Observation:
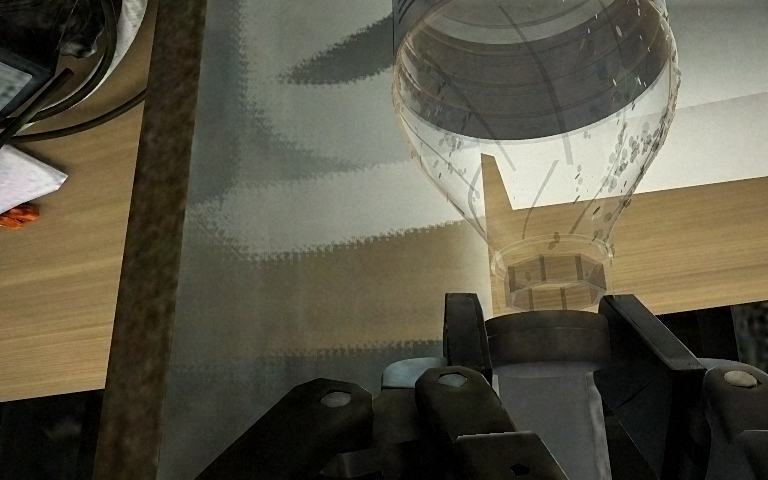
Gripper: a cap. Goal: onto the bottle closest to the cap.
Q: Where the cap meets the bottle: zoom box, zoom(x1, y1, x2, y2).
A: zoom(410, 220, 630, 440)
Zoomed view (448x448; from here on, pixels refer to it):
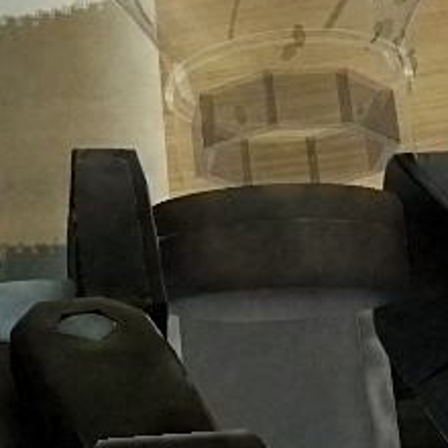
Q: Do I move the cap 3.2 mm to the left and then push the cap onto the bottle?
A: Not yet. That move goes the wrong way. Tilt the cap's rear end 7° toward the viewer, pivoting on its leading end. Move the cap 3.2 mm to the right. Then push it straight on.
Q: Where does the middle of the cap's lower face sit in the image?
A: (268, 210)
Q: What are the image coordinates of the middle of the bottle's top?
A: (295, 160)
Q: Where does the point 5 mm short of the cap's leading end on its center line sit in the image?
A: (272, 259)
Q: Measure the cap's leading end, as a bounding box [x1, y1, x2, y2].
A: [139, 181, 402, 235]
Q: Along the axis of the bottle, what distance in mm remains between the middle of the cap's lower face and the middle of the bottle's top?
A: 5.1 mm
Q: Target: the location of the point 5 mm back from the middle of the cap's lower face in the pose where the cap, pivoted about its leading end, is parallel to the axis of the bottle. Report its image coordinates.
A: (273, 257)
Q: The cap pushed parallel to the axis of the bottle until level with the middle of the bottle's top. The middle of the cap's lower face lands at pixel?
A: (263, 164)
